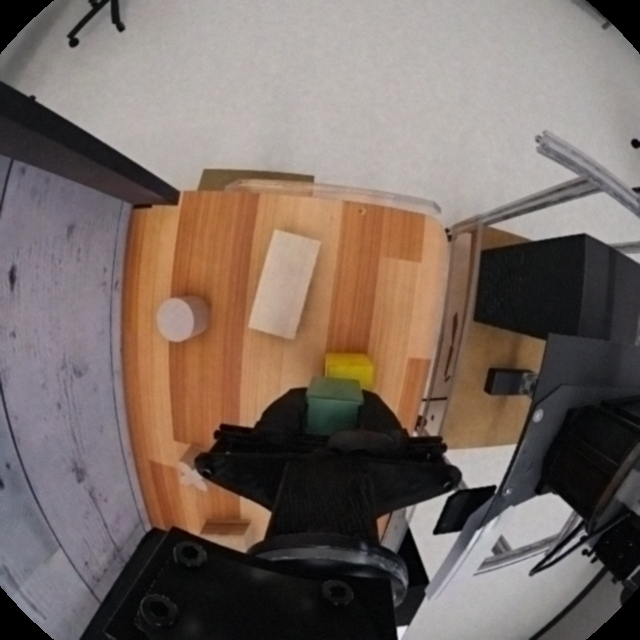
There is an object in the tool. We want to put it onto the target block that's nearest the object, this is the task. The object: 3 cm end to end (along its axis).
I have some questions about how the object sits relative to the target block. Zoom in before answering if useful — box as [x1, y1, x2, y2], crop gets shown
[280, 290, 440, 450]
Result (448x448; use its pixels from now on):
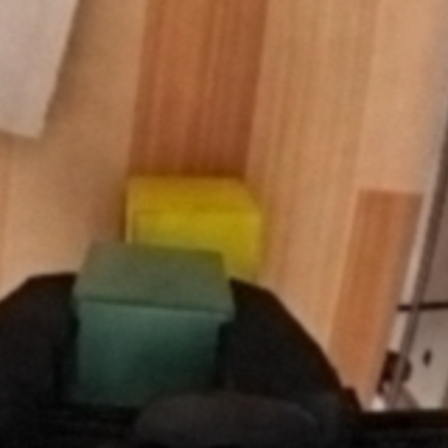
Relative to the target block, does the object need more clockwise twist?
No.
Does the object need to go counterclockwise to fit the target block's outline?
Yes
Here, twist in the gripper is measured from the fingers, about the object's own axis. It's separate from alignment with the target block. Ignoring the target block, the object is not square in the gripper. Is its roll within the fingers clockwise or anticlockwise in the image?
Clockwise
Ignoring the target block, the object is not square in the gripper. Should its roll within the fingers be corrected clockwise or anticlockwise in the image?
Anticlockwise
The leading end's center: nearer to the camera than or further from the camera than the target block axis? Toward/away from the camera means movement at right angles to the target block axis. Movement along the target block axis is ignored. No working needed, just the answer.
further
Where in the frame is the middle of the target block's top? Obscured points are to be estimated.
(195, 271)
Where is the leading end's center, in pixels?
(149, 305)
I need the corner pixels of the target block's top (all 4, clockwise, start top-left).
(131, 208), (264, 209), (255, 329), (128, 329)
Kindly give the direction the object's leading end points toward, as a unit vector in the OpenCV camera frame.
[0.07, -0.14, 0.99]
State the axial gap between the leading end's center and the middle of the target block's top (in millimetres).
10.2 mm
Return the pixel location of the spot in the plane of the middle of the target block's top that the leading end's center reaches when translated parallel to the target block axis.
(146, 288)
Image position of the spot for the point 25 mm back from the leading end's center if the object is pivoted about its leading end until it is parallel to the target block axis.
(157, 359)
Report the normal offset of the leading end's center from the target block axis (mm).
11.3 mm
